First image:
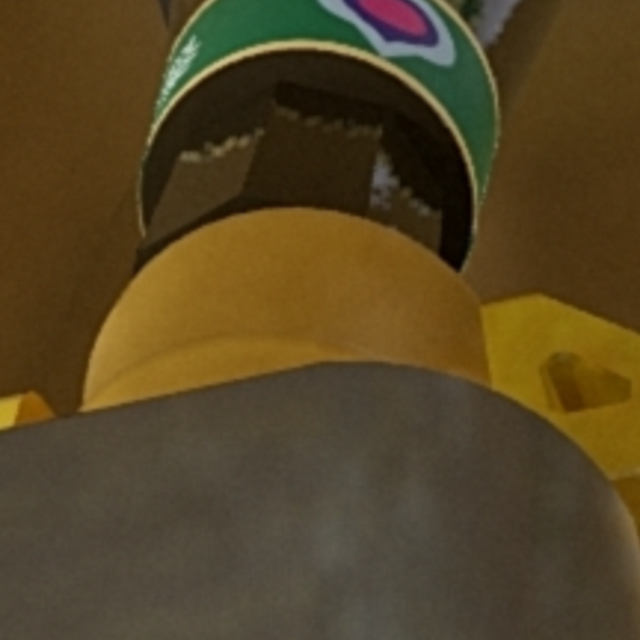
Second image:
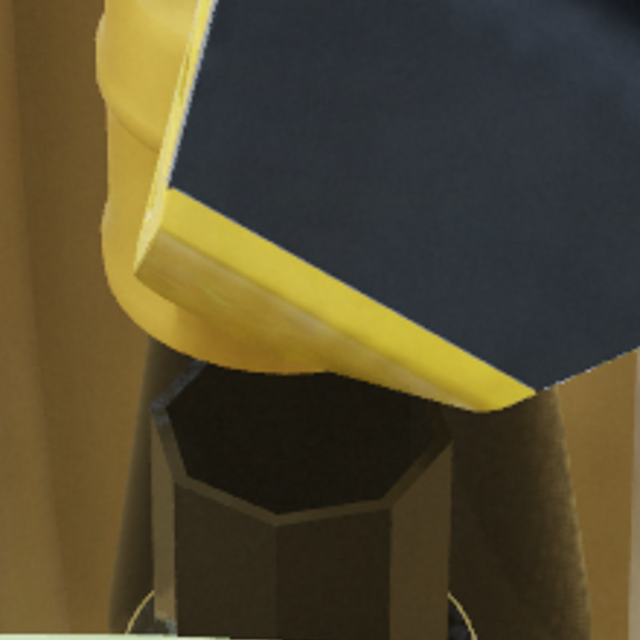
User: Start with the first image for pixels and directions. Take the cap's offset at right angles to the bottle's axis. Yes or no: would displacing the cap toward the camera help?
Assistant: No

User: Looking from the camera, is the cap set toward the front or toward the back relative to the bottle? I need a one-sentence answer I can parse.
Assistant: It is set toward the front.

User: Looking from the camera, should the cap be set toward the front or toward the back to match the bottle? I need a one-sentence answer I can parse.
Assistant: It should be set toward the back.

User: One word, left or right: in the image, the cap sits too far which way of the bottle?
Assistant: right
